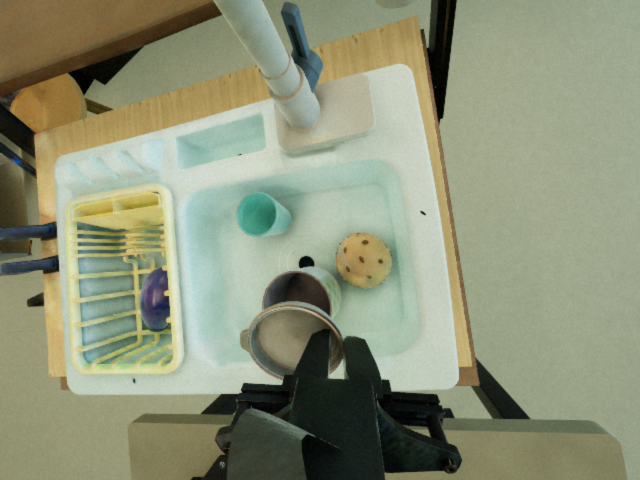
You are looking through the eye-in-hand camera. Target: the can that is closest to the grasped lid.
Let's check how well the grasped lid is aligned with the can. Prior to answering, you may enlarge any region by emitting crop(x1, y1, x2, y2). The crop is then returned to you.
crop(230, 230, 430, 430)
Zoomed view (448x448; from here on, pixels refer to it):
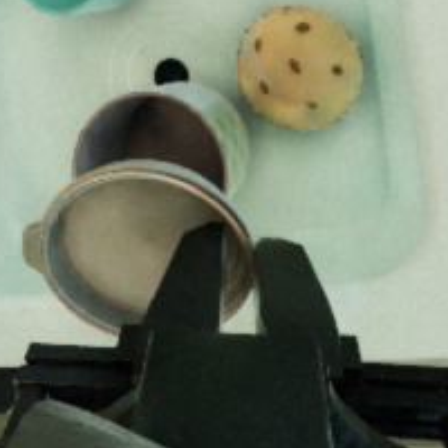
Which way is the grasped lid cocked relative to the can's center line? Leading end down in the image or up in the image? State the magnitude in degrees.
23 degrees up
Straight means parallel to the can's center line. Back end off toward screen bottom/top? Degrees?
Toward screen bottom, 23°
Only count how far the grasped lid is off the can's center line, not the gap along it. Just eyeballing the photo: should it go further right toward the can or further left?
It should go further left.
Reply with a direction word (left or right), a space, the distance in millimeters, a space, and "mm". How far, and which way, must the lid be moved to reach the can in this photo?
left 14.2 mm
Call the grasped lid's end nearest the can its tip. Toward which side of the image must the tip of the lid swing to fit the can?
Right
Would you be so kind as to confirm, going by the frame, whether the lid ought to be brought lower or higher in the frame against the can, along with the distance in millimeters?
Higher, 10.2 mm
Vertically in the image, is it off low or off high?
Low
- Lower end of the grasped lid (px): (149, 239)
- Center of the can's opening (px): (147, 173)
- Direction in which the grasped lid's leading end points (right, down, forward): [0.08, -0.36, 0.93]
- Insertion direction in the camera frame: [0.22, 0.03, 0.97]
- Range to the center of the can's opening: 22.7 cm
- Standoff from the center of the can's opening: 40.9 mm
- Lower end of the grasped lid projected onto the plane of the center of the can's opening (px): (183, 202)
